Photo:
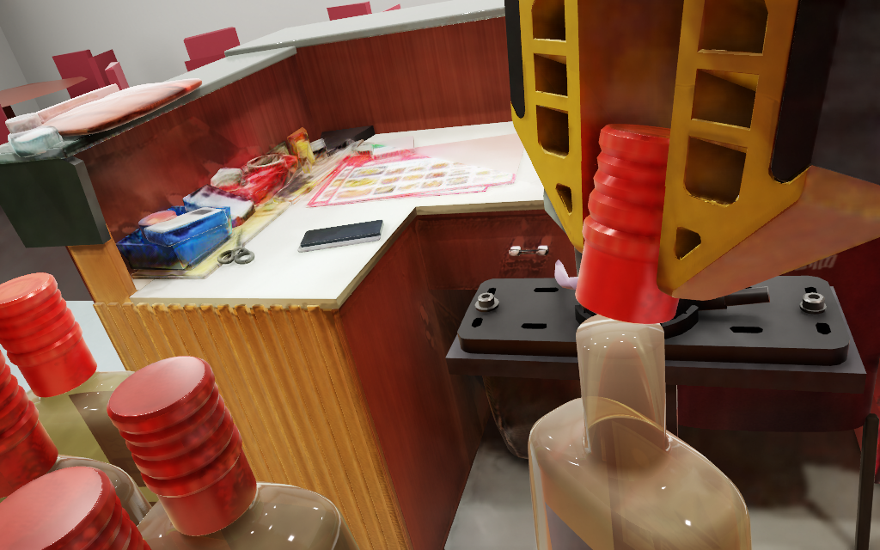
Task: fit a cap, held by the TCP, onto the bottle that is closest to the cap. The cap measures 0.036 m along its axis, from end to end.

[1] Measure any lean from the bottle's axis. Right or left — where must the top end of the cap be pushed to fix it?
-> It must be pushed to the left.
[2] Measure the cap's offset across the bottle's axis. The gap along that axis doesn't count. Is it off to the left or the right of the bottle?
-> right
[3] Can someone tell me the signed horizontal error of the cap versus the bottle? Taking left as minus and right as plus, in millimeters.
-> +1.3 mm
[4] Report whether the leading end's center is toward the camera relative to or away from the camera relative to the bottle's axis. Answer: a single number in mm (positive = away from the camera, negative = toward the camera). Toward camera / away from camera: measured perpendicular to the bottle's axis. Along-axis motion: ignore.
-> +1.3
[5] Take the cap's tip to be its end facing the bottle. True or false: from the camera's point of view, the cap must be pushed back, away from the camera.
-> False
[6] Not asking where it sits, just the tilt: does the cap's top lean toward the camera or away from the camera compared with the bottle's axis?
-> away
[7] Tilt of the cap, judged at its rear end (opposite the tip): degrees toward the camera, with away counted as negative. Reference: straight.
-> -12°
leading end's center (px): x=623, y=305
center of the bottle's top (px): x=619, y=333
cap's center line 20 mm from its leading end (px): x=643, y=214
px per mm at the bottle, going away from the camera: 2.7
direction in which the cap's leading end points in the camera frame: [-0.10, 0.94, 0.34]
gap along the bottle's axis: 6.3 mm
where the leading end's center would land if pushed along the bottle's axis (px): x=625, y=330
